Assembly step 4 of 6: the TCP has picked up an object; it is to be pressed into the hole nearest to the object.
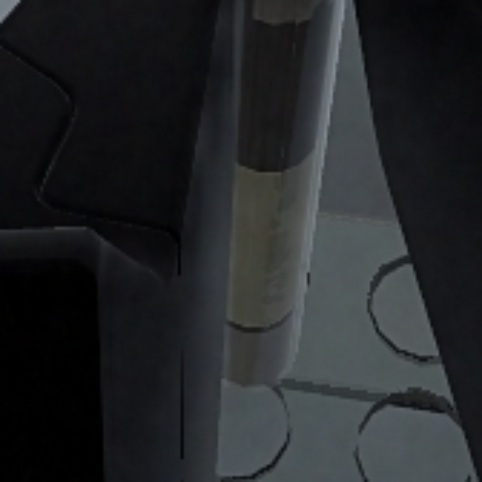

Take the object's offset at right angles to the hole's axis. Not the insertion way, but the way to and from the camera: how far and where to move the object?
0.7 mm farther from the camera
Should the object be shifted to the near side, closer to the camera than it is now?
No
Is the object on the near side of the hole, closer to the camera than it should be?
Yes
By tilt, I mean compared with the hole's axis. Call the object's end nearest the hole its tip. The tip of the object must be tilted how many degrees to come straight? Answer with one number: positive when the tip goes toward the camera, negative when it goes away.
+3°
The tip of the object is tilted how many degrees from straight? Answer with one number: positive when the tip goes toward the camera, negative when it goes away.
-3°
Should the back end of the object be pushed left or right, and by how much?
Left, 5°
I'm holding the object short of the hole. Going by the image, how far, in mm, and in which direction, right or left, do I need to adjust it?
2.6 mm, left
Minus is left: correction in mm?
-2.6 mm
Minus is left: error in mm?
2.6 mm
